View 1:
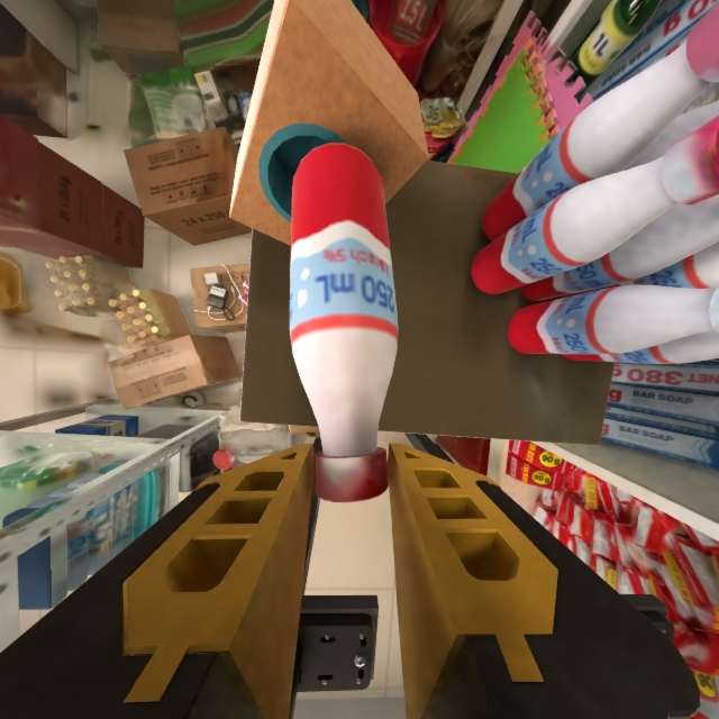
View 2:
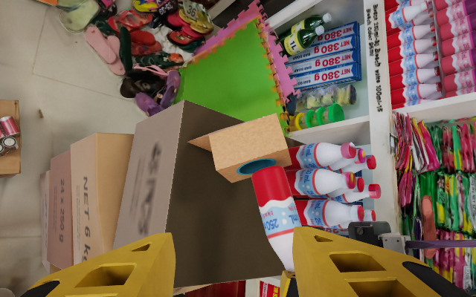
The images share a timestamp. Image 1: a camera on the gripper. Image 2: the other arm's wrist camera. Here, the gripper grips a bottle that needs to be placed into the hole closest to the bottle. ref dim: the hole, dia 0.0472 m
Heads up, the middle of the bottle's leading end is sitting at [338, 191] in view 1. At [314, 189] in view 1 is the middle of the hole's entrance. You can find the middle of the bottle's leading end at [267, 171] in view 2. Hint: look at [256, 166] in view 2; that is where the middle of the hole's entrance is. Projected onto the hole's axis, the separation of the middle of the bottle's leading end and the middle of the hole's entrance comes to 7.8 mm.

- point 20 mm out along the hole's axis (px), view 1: [314, 218]
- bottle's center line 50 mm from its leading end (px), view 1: [342, 275]
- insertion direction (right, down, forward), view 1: [-0.05, -0.96, 0.27]
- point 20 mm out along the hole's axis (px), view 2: [260, 180]
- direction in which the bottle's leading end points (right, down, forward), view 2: [-0.22, -0.90, 0.38]
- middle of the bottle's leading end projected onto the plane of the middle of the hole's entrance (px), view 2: [265, 166]
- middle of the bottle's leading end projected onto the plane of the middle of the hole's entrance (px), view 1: [338, 179]

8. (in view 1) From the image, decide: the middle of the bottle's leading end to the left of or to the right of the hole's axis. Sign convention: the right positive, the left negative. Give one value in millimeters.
12.6

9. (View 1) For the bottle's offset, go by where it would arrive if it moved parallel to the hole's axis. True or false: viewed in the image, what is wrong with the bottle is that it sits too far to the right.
True

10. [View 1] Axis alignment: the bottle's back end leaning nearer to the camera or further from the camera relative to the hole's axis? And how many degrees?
further, 1 degree

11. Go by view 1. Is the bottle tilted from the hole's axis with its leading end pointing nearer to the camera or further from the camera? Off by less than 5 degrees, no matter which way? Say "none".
none

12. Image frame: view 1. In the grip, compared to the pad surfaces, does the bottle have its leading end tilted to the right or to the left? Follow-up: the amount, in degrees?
left, 4 degrees

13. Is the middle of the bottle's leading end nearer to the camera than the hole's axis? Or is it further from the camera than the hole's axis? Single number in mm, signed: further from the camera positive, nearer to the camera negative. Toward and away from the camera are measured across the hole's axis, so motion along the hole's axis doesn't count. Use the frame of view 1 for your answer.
-6.2

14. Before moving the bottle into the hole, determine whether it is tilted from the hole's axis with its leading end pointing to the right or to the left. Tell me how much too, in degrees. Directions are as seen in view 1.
left, 1 degree
